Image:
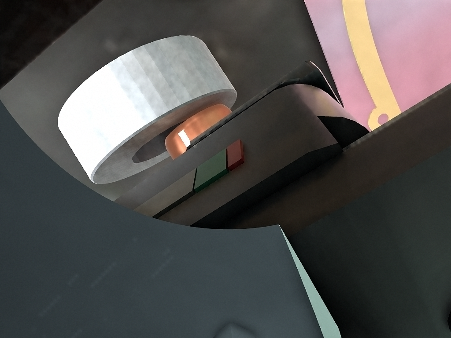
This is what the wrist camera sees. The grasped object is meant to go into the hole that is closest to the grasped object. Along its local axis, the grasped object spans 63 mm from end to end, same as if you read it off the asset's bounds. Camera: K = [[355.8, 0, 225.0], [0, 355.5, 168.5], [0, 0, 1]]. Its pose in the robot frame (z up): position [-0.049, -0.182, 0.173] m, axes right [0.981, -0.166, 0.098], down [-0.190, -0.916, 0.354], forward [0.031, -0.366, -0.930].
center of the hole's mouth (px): (168, 140)
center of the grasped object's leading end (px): (194, 123)
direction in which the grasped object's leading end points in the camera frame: [-0.54, -0.84, 0.05]
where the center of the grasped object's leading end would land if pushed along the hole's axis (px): (193, 121)
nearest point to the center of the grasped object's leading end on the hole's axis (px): (170, 142)

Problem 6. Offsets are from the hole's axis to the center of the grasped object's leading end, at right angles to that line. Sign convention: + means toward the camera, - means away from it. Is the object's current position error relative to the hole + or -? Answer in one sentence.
The error is +.

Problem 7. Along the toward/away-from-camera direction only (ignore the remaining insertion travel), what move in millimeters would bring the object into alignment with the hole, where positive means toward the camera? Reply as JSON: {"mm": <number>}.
{"mm": -4.8}

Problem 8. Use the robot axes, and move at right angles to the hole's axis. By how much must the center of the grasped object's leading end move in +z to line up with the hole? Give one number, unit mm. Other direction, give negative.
-2.6

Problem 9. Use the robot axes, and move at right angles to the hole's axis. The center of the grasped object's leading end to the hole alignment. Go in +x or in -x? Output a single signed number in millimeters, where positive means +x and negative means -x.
-10.1

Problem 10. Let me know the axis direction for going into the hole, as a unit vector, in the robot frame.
[-0.37, 0.84, -0.41]

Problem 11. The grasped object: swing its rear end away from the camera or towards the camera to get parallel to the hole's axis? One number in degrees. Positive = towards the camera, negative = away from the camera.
0.6

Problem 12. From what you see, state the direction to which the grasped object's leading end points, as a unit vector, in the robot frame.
[-0.37, 0.84, -0.40]

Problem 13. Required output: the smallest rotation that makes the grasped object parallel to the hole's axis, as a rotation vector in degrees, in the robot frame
[-1, 0, 0]
